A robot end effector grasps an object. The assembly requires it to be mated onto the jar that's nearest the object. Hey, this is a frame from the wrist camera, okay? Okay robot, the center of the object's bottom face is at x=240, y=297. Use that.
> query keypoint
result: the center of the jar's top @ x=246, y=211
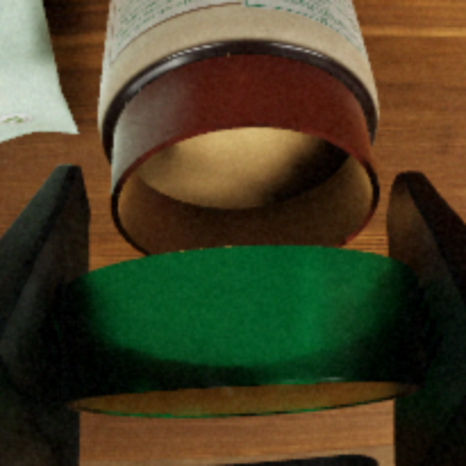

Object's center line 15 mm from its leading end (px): x=243, y=375
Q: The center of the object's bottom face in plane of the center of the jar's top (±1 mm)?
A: No
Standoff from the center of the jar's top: 25.3 mm
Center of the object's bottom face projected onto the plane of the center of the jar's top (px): x=232, y=189
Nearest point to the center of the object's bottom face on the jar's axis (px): x=254, y=315
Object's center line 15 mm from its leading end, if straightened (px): x=244, y=371
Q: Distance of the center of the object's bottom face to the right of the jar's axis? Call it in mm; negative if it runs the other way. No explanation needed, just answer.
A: -2.5
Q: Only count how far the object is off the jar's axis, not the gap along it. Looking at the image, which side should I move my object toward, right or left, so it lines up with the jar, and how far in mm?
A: Right, 2.5 mm
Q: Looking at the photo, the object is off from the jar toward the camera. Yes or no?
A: Yes
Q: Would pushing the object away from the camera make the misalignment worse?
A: No
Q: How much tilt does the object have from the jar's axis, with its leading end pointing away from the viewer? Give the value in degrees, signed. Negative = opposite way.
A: -14
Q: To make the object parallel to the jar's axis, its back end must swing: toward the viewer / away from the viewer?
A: Toward
